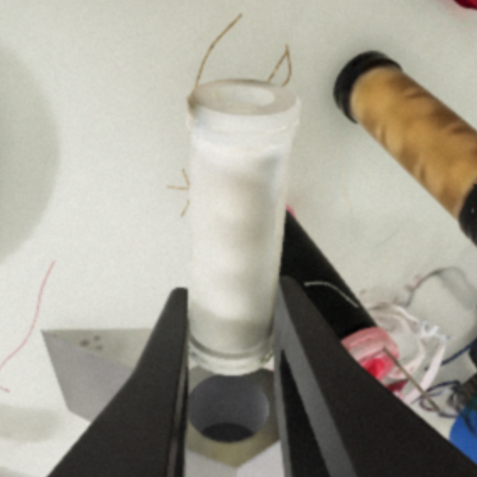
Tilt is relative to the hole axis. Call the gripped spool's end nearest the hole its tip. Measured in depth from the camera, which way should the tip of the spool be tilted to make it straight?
Away from the camera
